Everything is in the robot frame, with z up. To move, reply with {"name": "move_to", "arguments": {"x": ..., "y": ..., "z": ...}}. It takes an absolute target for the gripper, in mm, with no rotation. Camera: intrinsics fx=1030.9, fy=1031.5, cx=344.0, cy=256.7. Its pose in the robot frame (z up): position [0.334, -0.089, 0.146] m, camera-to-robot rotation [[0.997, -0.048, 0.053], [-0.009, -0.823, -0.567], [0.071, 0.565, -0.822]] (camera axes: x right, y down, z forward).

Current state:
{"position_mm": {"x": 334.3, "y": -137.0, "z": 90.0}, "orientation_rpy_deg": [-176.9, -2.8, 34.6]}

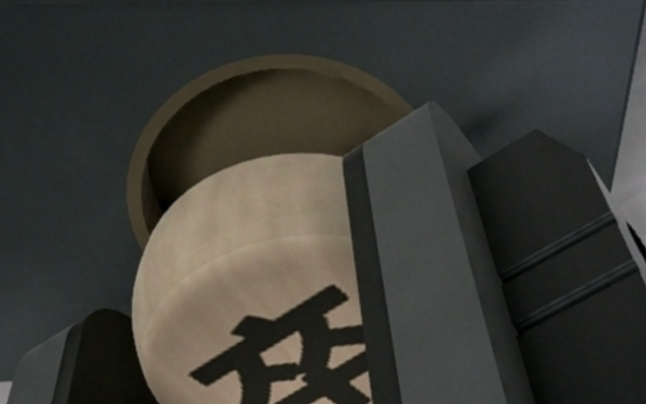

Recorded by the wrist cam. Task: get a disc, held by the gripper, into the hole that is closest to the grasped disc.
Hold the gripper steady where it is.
{"name": "move_to", "arguments": {"x": 334.3, "y": -137.0, "z": 90.0}}
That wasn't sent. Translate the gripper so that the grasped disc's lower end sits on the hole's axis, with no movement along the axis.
{"name": "move_to", "arguments": {"x": 334.1, "y": -137.9, "z": 90.0}}
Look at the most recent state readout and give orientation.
[-176.9, -2.8, 34.6]
